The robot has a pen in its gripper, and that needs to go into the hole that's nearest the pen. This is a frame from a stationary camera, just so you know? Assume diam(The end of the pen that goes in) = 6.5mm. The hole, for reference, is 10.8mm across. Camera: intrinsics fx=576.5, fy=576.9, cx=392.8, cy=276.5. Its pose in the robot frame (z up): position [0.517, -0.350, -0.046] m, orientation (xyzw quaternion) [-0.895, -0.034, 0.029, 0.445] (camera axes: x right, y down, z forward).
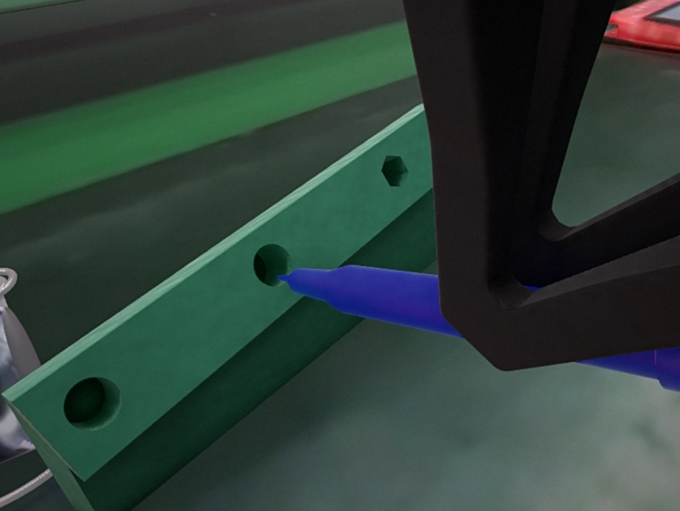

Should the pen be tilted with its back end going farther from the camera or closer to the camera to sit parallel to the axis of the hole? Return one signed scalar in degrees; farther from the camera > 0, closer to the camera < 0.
-5

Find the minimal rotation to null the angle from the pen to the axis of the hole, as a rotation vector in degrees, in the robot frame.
[-7, -10, -1]

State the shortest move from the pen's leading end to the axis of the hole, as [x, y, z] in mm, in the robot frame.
[0.2, 2.6, 2.3]

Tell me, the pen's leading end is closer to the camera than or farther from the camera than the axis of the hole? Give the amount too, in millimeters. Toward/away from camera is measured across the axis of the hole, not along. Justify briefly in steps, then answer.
Leading end at (277, 277), hole at (273, 265)
Gap along the axis ≈ 3.6 mm
Pushed straight in, it lands at (271, 278)
Its miss has a component of 4.7 px closer to the camera
Scale that way ≈ 3.61 px/mm
Offset = 4.7 / 3.61 = 1.3 mm
Answer: 1.3 mm closer

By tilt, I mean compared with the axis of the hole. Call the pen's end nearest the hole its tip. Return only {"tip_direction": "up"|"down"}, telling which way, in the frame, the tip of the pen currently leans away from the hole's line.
{"tip_direction": "up"}

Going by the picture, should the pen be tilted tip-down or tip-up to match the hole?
tip-down
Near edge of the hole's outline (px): (253, 269)
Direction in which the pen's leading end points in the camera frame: [-0.71, -0.09, 0.70]
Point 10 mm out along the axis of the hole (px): (292, 260)
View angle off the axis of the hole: 27 deg
